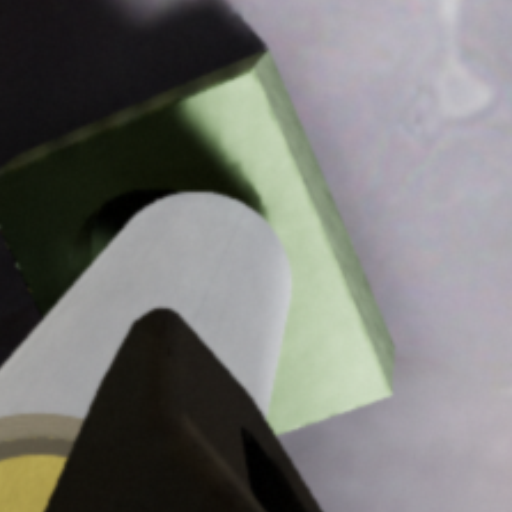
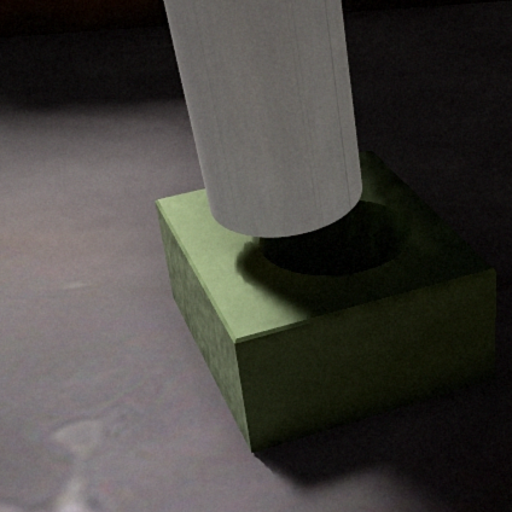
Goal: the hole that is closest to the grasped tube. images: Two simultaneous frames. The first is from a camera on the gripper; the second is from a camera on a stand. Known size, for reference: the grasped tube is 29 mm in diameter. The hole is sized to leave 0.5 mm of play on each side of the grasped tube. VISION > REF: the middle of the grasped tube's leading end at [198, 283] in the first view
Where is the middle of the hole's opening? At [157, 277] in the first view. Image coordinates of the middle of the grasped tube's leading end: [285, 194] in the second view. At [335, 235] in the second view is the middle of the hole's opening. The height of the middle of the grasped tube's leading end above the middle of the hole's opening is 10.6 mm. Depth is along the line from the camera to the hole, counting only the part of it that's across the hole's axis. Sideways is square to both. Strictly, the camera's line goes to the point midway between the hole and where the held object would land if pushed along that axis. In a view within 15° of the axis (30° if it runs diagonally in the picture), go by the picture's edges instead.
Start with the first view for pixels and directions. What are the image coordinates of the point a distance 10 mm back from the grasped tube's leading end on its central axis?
[191, 297]

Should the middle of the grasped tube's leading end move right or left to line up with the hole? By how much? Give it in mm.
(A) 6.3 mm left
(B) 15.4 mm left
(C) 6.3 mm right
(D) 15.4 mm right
A

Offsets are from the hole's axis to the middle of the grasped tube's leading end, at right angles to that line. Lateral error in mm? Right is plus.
6.3 mm

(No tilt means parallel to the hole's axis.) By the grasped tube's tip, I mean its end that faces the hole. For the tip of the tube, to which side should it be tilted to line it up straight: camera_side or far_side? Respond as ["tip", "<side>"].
["tip", "camera_side"]

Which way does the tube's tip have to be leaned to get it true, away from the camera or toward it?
Toward

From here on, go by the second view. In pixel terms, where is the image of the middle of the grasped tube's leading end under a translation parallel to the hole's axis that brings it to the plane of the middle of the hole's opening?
[291, 243]

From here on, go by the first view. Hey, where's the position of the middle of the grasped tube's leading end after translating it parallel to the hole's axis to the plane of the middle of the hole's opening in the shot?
[208, 264]

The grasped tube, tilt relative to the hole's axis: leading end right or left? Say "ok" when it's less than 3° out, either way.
ok

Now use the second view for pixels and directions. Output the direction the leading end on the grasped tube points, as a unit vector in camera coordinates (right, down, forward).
[0.10, 0.77, 0.63]

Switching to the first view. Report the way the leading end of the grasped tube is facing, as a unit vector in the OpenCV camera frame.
[0.16, -0.28, 0.95]

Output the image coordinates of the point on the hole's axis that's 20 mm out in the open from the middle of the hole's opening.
[134, 314]

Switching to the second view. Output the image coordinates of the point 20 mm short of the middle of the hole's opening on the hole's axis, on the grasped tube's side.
[327, 140]

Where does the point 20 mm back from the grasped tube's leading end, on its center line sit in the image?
[269, 97]

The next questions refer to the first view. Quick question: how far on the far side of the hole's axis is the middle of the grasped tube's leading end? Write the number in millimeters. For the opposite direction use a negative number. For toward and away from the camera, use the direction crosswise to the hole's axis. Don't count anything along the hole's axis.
-6.3

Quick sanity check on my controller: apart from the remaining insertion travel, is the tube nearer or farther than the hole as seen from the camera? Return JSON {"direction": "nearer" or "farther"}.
{"direction": "nearer"}

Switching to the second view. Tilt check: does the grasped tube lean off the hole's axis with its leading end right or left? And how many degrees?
right, 3°
